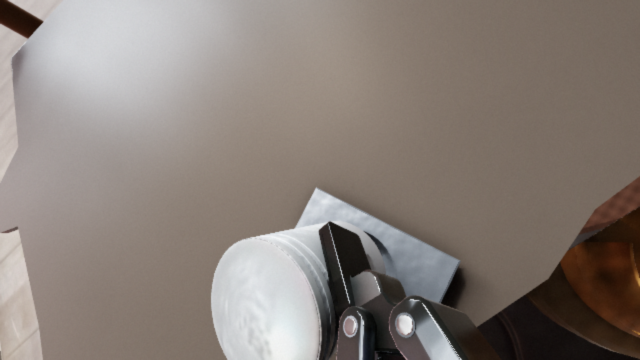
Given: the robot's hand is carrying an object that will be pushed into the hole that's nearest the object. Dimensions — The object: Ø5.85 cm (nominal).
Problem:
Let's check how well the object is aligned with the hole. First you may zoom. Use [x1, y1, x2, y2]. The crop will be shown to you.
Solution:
[190, 110, 440, 360]
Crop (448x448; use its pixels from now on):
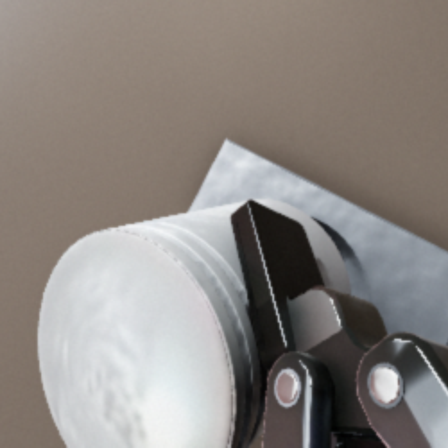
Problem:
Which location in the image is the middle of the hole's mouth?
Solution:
(286, 292)
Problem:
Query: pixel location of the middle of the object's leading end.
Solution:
(267, 285)
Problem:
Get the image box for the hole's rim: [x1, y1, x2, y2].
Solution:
[212, 212, 367, 379]
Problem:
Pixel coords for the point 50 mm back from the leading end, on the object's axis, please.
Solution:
(172, 337)
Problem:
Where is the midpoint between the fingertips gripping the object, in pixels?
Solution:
(186, 265)
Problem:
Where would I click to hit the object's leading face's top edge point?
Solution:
(259, 198)
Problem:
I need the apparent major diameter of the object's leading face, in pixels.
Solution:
183 px
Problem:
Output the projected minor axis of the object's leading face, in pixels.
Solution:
147 px
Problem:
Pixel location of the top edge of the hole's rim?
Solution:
(284, 212)
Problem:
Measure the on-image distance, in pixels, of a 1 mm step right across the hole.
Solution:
2.6
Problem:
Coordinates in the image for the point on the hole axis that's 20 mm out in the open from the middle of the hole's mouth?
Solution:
(274, 299)
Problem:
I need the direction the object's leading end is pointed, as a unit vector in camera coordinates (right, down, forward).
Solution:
[0.54, 0.03, 0.84]
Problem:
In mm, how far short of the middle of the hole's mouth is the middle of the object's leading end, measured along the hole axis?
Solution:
Unclear when looking along the axis: roughly 11 to 31 mm. A look from the side would settle it.
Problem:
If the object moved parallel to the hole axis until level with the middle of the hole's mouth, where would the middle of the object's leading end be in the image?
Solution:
(281, 280)
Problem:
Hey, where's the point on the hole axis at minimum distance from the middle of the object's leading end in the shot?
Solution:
(273, 299)
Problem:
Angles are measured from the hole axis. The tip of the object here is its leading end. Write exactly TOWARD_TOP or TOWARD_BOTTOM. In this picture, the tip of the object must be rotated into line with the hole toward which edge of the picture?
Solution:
TOWARD_BOTTOM
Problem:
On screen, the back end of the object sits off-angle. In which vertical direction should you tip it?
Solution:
Up
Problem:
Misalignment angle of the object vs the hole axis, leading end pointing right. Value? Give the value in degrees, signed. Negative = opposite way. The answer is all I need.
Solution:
15
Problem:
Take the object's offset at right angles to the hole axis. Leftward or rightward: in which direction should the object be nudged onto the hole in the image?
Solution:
Rightward
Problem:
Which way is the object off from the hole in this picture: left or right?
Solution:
left
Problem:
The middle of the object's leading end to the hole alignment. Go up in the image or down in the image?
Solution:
Down
